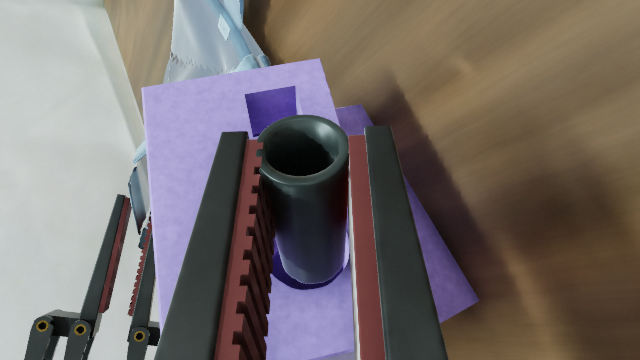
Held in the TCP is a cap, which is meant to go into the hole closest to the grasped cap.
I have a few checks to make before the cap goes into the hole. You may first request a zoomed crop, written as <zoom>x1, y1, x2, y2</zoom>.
<zoom>100, 20, 440, 360</zoom>
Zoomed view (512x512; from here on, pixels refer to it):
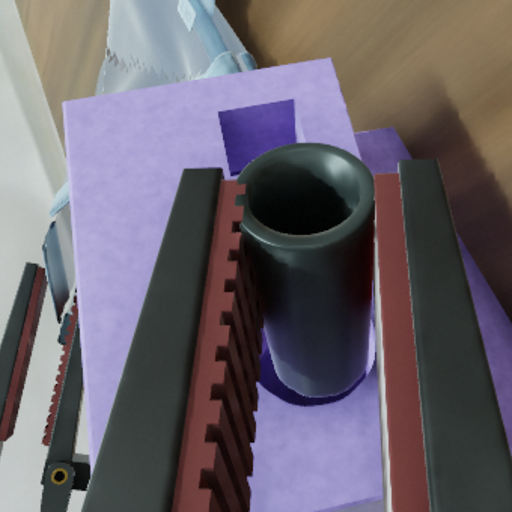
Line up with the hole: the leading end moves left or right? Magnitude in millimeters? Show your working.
Leading end at (320, 355), hole at (311, 341)
Gap along the axis ≈ 8.4 mm
Pushed straight in, it lands at (320, 371)
Its miss has a component of 9.5 px right
Scale that way ≈ 5.92 px/mm
Offset = 9.5 / 5.92 = 1.6 mm
Final answer: 1.6 mm left
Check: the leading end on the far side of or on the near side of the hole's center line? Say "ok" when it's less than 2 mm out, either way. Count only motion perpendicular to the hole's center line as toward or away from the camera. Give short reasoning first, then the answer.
Leading end at (320, 355), hole at (311, 341)
Gap along the axis ≈ 8.4 mm
Pushed straight in, it lands at (320, 371)
Its miss has a component of 29.6 px to the near side
Scale that way ≈ 5.7 px/mm
Offset = 29.6 / 5.7 = 5.2 mm
Final answer: Near side
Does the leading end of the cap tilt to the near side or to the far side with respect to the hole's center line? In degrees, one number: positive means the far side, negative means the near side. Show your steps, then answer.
If it were straight, the cap would be seen about 18° from end-on
It's seen about 30° from end-on
Its tail end leans 30 - 18 = 12° to the far side, so its leading end points to the near side
Final answer: -12
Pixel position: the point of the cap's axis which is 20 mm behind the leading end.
(312, 280)
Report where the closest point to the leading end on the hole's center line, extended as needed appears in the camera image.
(310, 324)
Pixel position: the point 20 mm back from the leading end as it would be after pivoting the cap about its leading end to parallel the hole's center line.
(322, 307)
